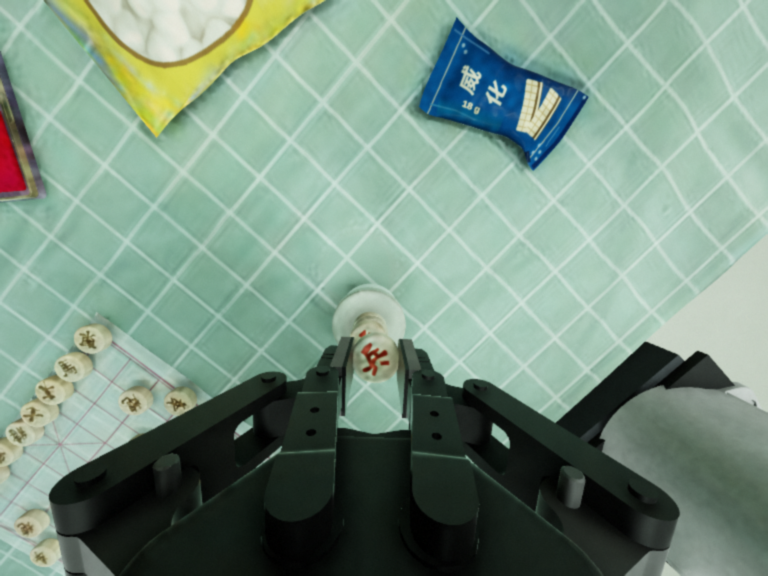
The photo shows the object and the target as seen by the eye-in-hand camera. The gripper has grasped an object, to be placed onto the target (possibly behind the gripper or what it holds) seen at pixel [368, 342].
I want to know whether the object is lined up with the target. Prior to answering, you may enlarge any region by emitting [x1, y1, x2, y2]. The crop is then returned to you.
[330, 310, 430, 410]
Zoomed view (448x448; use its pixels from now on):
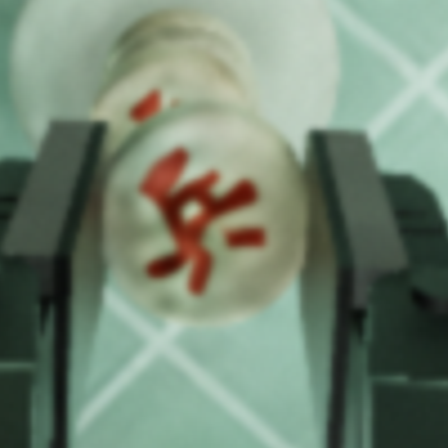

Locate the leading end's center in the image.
[205, 199]

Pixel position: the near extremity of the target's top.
[175, 63]

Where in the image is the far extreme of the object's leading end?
[201, 301]

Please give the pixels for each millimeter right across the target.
6.9

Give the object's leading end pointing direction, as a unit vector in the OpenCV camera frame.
[-0.03, -0.05, 1.00]

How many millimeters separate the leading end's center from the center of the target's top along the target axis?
30.0 mm

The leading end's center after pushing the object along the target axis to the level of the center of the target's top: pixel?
[205, 114]

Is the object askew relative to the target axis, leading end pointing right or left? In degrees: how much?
0°

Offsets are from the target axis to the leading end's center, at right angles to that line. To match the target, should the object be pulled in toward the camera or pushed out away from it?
Pushed out

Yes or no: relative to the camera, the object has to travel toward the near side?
No

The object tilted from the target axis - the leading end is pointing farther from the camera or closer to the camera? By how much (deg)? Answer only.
8° farther
